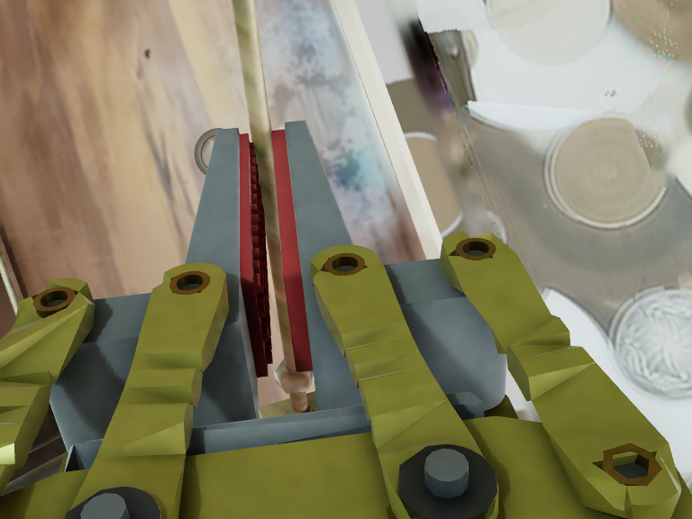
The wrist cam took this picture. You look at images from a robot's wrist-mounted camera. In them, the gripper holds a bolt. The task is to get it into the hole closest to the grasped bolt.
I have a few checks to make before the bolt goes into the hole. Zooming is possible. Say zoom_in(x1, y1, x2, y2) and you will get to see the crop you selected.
zoom_in(220, 250, 410, 440)
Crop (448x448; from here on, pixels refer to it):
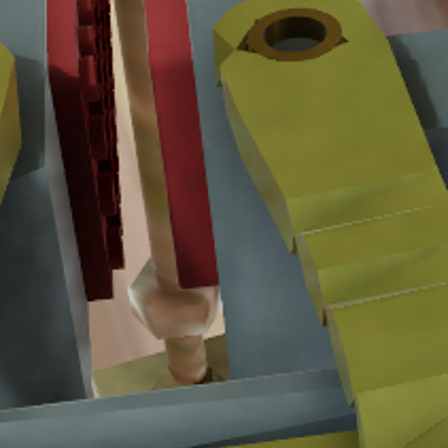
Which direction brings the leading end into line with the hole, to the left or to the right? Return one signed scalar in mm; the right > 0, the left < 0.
-0.4
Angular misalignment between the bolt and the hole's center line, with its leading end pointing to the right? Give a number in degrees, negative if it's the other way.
-1
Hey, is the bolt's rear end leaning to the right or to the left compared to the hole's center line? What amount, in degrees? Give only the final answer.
Right, 1 degree
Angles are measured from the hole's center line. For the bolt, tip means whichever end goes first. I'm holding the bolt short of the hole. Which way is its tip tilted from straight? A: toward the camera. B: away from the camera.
B
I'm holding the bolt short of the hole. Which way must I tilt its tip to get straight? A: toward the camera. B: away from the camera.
A
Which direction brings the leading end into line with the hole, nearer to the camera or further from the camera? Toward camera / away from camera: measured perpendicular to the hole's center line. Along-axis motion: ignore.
Nearer
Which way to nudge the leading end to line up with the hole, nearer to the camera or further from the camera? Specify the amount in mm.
Nearer, 3.4 mm
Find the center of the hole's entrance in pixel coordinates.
(189, 399)
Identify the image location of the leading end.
(188, 370)
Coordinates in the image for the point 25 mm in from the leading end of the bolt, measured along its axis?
(165, 211)
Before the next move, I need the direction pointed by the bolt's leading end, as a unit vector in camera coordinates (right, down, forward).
[0.06, 0.80, 0.60]
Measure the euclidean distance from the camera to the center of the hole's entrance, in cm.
23.0 cm
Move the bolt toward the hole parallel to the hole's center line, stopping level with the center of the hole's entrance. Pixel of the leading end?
(189, 379)
